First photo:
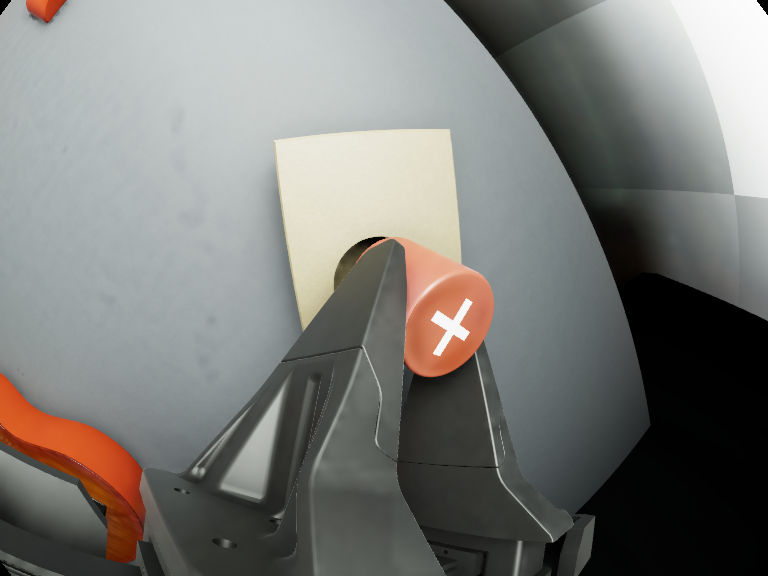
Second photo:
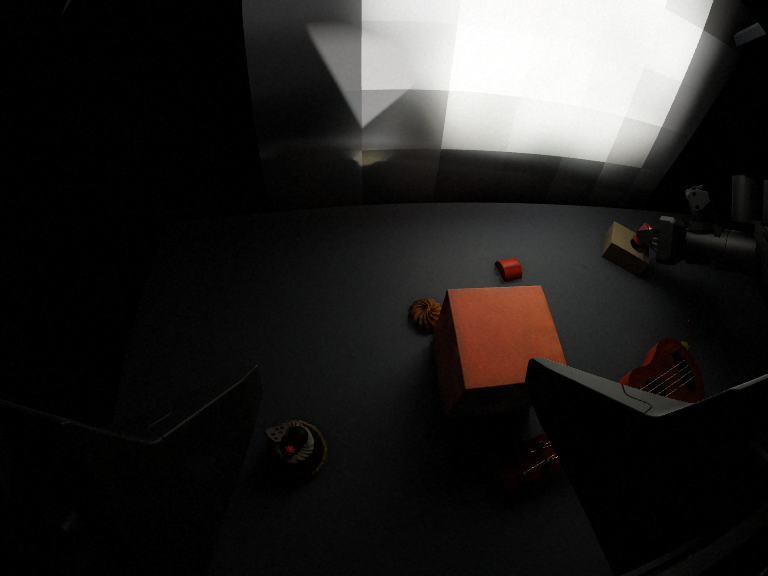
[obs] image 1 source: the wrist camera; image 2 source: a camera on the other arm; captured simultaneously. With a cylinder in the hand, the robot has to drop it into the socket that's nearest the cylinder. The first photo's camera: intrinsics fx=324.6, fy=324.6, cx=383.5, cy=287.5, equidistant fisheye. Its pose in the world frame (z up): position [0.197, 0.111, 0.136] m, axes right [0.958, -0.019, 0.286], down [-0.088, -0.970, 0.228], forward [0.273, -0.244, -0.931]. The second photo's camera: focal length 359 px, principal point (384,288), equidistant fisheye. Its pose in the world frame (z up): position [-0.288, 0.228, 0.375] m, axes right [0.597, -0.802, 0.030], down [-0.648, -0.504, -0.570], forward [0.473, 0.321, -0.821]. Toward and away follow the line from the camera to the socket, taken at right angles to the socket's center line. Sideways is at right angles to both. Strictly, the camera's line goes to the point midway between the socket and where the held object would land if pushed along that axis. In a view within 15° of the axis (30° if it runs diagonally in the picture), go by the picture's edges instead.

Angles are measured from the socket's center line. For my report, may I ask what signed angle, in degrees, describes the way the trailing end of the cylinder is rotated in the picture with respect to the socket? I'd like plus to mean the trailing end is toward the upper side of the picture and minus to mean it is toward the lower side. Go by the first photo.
-9°
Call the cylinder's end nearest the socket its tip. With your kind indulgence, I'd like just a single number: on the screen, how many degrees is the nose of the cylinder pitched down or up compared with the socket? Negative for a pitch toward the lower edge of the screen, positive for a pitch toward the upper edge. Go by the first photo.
+9°
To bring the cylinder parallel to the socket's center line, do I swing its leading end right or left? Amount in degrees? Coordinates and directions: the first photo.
12 degrees right
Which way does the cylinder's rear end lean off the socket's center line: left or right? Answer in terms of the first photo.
Right
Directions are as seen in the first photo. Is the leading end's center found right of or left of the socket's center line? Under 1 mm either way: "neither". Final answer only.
Right
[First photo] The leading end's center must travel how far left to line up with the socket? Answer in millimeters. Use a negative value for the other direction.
1.6
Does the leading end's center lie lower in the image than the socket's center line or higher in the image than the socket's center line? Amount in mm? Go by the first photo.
1.8 mm higher
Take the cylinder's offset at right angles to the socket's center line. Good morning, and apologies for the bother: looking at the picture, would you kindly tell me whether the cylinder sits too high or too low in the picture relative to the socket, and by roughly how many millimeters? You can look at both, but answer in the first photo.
Too high, by 1.8 mm
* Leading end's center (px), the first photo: (389,281)
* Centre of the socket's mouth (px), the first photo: (380,283)
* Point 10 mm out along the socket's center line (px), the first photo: (389,290)
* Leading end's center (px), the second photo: (638,242)
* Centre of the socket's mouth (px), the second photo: (637,245)
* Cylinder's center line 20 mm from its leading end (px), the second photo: (646,234)
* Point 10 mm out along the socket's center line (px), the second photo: (640,241)
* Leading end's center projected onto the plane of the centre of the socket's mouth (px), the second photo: (637,244)
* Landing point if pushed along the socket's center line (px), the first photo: (384,277)
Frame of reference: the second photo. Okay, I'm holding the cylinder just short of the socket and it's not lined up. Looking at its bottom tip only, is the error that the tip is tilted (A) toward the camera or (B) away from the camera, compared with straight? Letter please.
A
